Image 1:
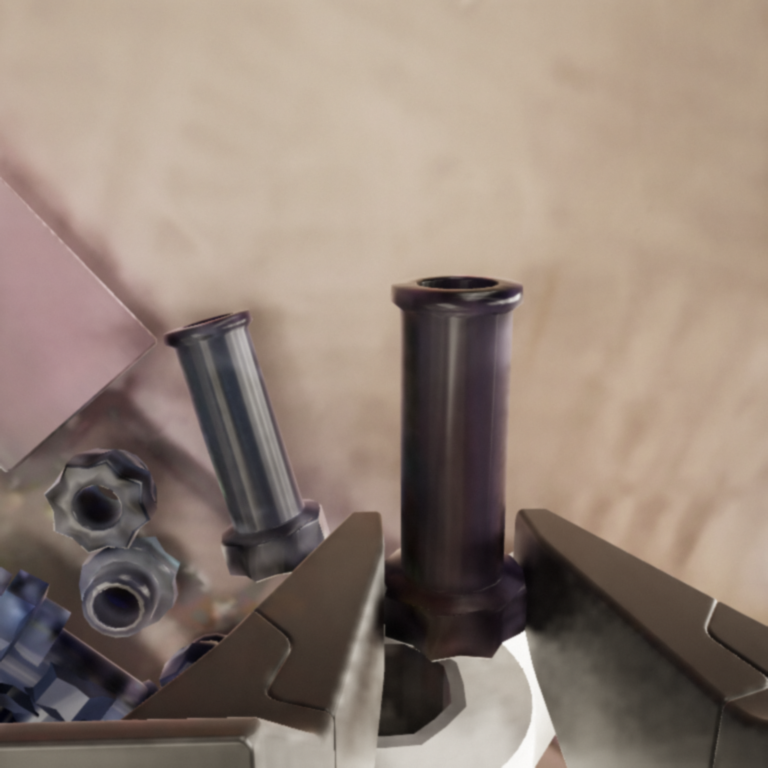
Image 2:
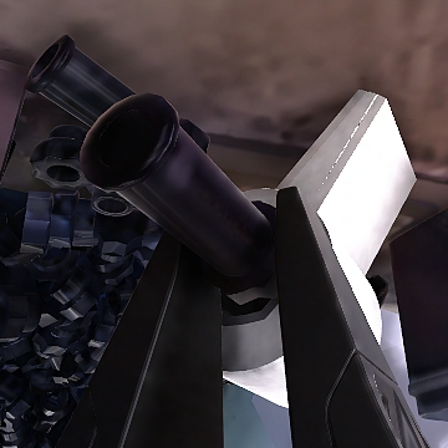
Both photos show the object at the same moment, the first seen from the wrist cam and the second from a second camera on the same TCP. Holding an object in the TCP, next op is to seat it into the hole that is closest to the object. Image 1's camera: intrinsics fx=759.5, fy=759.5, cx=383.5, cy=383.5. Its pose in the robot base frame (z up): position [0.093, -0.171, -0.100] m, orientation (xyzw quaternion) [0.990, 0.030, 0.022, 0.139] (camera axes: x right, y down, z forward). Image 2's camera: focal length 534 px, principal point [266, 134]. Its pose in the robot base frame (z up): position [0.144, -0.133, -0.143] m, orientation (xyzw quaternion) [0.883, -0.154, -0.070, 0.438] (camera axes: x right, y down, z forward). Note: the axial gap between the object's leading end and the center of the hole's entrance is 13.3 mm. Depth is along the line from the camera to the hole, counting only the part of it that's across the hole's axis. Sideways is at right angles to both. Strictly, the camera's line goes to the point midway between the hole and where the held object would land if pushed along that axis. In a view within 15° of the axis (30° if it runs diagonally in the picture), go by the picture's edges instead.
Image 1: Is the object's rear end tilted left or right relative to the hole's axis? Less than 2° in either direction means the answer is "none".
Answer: none
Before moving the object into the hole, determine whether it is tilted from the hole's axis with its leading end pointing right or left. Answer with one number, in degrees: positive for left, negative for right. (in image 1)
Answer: -1
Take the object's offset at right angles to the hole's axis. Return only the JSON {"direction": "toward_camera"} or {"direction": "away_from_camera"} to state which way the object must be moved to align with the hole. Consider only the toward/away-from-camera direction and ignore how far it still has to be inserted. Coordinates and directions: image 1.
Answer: {"direction": "away_from_camera"}
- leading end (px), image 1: [451, 620]
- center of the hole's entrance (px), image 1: [379, 685]
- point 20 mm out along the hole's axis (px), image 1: [380, 562]
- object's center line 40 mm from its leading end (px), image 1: [456, 331]
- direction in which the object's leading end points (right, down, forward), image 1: [0.01, 0.96, 0.28]
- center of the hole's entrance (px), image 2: [243, 271]
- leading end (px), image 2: [258, 258]
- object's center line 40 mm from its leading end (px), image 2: [147, 157]
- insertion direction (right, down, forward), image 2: [0.39, 0.56, 0.73]
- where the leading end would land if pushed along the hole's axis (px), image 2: [282, 281]
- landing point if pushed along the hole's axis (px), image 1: [448, 703]
